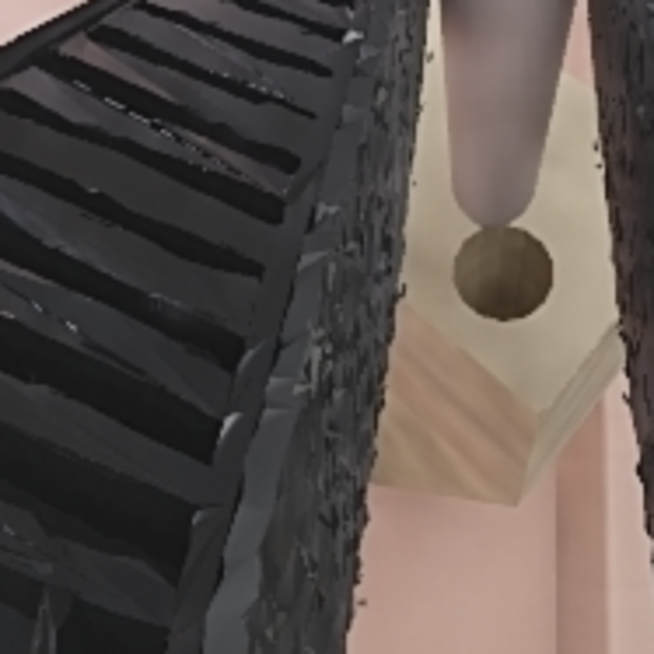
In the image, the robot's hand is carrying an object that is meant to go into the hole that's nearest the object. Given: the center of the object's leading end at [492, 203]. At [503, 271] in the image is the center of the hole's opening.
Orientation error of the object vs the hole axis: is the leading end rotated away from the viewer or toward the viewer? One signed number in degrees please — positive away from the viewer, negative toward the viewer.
0
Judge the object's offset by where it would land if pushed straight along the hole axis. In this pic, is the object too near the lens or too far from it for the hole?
Too far
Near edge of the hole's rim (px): [498, 321]
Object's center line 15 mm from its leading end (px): [497, 132]
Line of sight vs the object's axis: 27 degrees
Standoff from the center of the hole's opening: 0.0137 m
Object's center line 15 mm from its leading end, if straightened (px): [498, 131]
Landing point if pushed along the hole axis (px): [487, 256]
